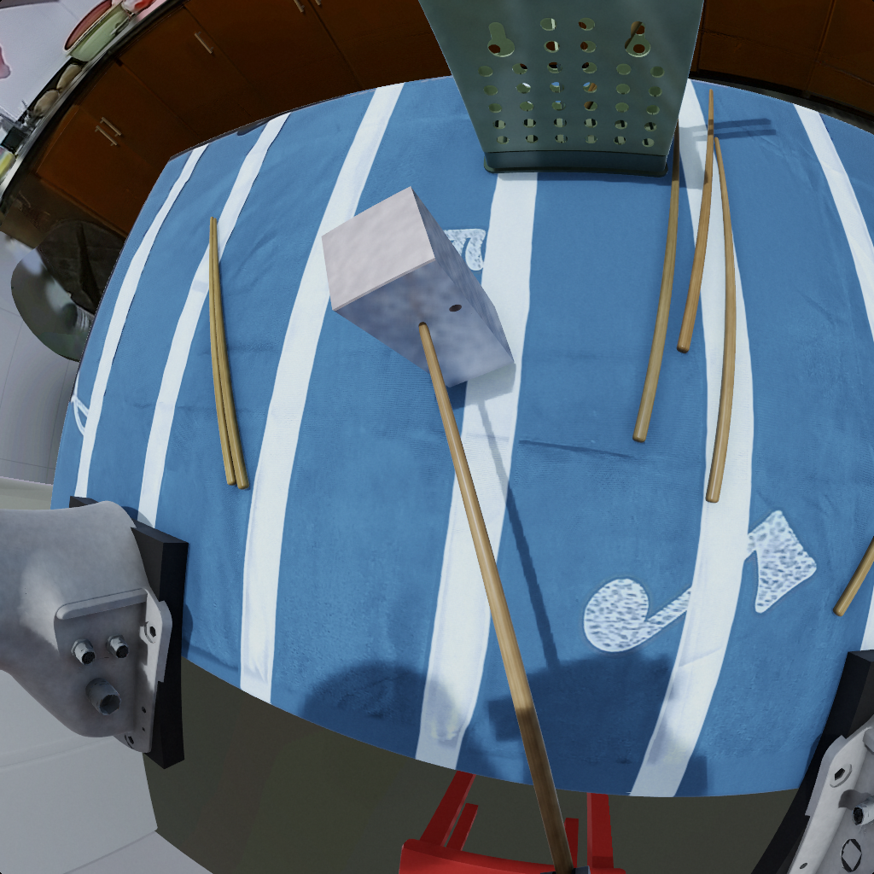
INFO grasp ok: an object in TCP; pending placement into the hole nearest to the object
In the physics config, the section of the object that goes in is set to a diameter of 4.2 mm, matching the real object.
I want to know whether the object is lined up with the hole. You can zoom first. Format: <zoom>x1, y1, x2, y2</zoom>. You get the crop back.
<zoom>370, 300, 490, 420</zoom>
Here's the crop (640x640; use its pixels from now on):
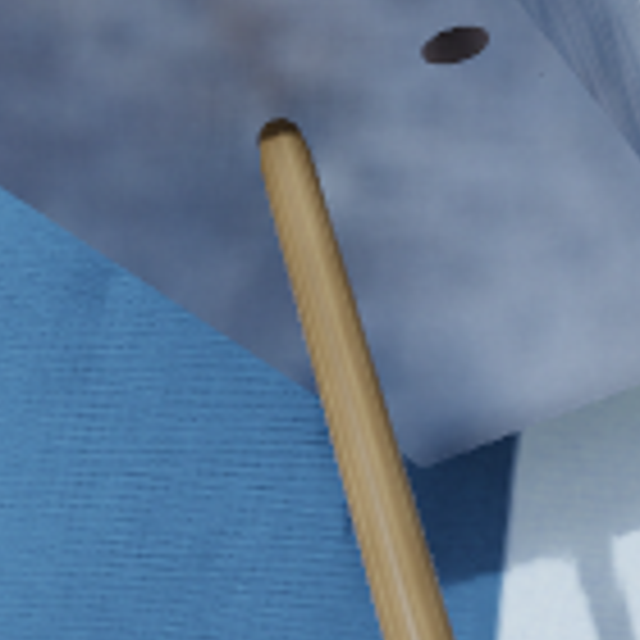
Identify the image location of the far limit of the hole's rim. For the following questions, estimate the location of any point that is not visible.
(459, 62)
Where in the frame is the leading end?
(276, 125)
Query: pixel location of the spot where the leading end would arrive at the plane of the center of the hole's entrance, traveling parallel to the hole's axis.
(270, 106)
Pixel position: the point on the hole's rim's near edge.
(451, 28)
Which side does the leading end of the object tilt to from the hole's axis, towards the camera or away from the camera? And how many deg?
1.3° away
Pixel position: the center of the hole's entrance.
(455, 45)
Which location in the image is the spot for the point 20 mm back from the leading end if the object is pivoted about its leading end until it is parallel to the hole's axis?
(342, 364)
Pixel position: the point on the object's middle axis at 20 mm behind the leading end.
(342, 362)
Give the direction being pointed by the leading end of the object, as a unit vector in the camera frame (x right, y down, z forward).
[-0.24, -0.93, 0.27]
